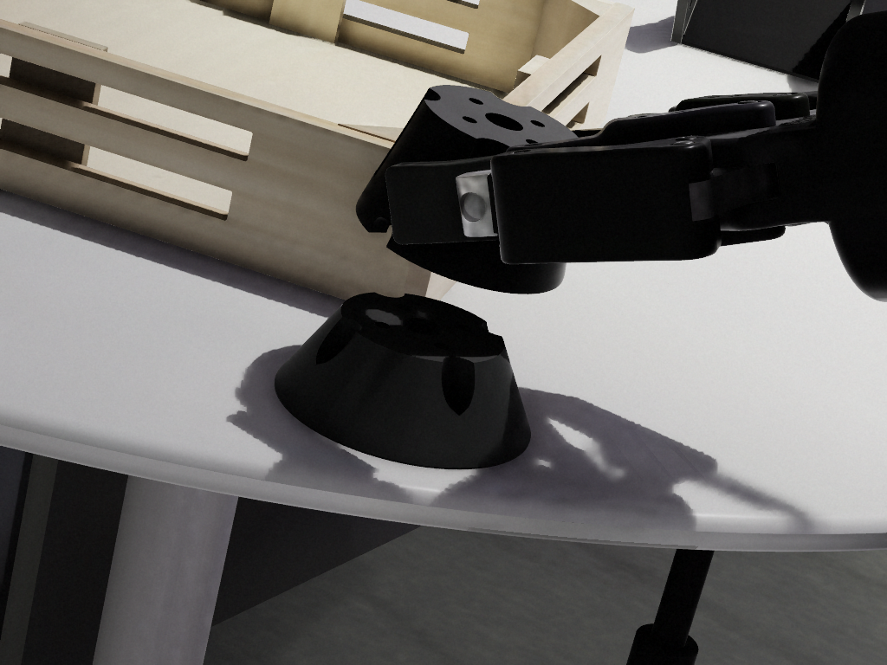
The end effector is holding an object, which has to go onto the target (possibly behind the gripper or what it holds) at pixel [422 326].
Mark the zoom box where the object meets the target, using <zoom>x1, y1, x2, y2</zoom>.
<zoom>230, 20, 620, 410</zoom>
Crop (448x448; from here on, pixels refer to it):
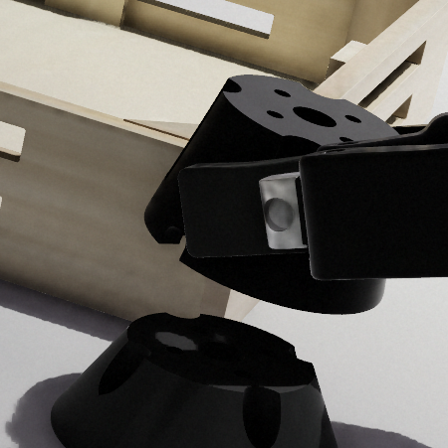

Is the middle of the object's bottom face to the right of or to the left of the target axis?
right

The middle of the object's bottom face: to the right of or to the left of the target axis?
right

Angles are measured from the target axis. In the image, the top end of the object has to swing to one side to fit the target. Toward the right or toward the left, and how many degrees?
Toward the left, 6°

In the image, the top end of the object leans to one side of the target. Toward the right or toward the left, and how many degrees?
Toward the right, 6°

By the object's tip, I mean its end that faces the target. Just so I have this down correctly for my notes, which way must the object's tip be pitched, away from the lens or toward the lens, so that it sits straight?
Toward

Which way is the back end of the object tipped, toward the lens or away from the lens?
Toward the lens

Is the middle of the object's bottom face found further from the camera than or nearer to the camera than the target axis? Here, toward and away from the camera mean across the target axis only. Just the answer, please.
further

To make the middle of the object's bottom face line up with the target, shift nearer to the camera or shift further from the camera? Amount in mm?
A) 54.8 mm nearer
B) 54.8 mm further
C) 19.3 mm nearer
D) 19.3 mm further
C
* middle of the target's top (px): x=221, y=351
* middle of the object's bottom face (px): x=264, y=252
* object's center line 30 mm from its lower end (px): x=304, y=144
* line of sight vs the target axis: 69 deg
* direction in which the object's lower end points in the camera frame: [-0.32, 0.86, 0.39]
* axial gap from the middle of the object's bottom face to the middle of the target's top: 20.8 mm
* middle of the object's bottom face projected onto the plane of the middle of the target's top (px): x=245, y=329
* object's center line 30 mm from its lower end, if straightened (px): x=292, y=139
